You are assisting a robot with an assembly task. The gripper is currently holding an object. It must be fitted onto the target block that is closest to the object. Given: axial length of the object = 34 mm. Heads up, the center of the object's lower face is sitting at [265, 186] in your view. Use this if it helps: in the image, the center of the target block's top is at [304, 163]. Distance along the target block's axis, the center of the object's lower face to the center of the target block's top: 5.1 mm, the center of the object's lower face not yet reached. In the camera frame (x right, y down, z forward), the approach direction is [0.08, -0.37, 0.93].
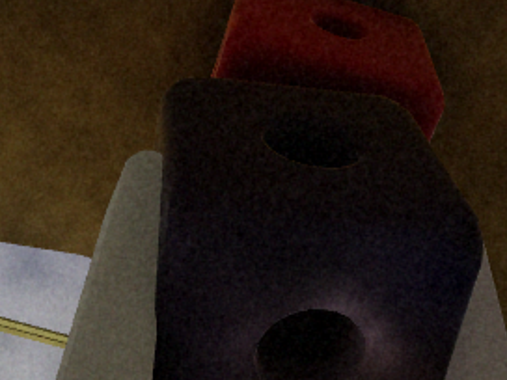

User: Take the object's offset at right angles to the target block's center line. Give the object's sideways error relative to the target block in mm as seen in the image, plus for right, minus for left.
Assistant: -5 mm
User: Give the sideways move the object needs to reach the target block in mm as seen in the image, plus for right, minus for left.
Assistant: +5 mm
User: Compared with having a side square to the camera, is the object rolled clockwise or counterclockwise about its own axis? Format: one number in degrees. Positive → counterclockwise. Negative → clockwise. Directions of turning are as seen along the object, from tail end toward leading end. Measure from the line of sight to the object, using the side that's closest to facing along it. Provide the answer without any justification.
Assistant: -23
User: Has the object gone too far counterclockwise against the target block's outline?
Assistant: Yes
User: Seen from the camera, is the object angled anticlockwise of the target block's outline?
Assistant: Yes
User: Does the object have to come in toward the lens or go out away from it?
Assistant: in
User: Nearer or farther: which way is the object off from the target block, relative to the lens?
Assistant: Farther
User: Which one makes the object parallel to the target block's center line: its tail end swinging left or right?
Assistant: Left
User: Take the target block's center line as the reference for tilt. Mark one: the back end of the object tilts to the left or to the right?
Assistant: right
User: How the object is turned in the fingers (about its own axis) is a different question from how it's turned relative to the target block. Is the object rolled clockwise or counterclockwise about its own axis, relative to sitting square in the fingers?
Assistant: Counterclockwise
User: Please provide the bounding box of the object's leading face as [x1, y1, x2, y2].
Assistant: [134, 67, 403, 288]
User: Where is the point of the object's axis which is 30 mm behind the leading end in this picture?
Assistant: [303, 329]
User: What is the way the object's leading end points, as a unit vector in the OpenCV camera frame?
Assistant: [-0.12, -0.38, 0.92]
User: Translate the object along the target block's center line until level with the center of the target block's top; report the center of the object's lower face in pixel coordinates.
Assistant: [267, 167]
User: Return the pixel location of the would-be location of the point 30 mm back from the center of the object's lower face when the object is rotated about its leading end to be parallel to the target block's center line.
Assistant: [250, 328]
